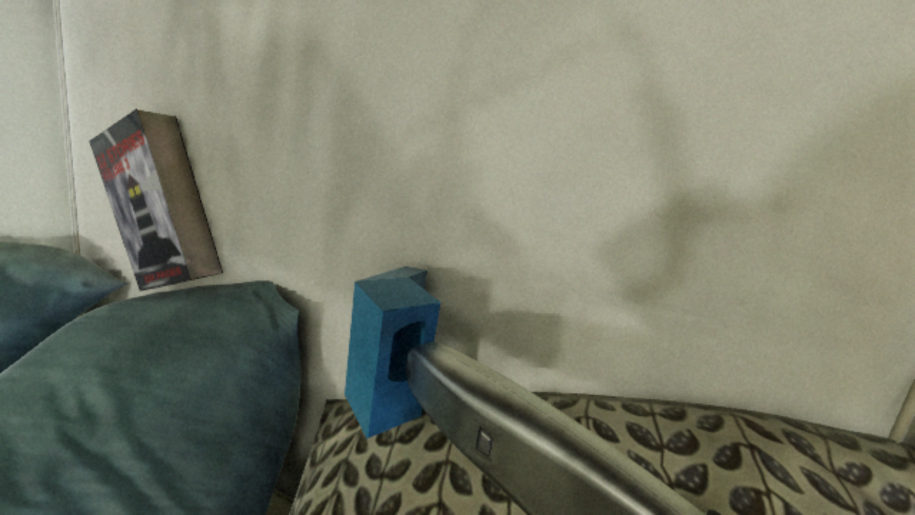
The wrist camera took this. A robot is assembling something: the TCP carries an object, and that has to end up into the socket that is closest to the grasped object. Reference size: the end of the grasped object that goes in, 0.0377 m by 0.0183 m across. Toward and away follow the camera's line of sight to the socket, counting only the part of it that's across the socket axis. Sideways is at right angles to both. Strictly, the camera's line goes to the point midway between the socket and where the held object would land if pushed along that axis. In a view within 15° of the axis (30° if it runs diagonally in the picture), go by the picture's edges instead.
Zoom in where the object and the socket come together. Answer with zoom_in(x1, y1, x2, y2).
zoom_in(300, 155, 660, 515)
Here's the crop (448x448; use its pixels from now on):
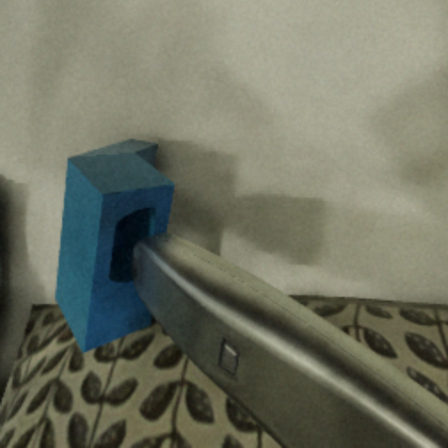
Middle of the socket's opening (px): (132, 246)
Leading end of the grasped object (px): (140, 254)
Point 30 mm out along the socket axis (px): (165, 284)
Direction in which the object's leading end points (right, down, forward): [-0.66, -0.26, 0.70]
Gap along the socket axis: 2.4 mm
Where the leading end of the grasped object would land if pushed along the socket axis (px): (137, 251)
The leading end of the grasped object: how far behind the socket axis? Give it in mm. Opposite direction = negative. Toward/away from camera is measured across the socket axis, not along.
5.0
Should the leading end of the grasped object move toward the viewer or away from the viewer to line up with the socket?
Toward
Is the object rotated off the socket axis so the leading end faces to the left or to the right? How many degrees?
6 degrees left
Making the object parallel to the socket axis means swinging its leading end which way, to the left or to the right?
Right
